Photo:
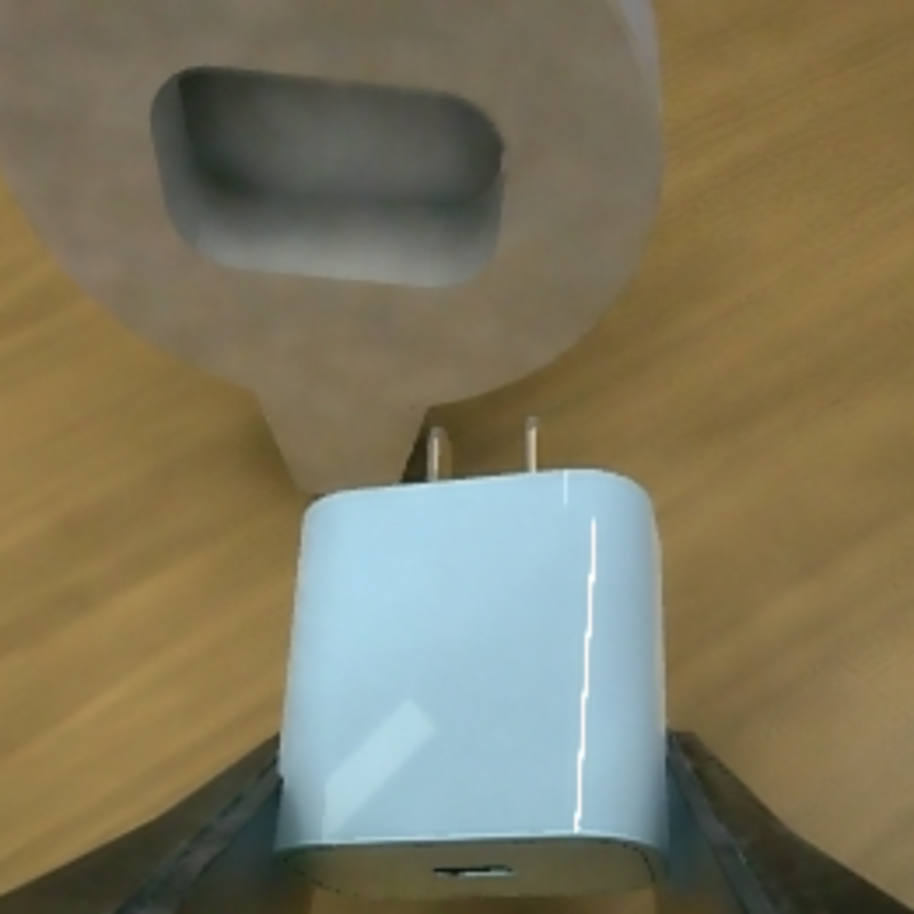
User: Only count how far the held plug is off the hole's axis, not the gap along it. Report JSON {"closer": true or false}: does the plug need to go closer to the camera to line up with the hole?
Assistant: {"closer": true}

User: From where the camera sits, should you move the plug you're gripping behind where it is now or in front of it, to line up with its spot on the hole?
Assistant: In front

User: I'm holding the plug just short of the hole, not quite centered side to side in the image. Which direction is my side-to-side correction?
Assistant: Leftward.

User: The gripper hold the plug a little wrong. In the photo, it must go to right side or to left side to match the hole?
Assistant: Left side

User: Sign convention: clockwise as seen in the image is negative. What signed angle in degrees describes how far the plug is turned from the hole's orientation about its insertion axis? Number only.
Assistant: 18

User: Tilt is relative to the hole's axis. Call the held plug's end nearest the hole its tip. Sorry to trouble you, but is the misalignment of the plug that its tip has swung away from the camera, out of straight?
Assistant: No

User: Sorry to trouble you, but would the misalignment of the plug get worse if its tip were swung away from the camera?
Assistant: No

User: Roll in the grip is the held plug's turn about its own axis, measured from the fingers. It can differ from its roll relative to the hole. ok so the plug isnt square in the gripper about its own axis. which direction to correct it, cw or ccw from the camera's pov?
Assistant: cw
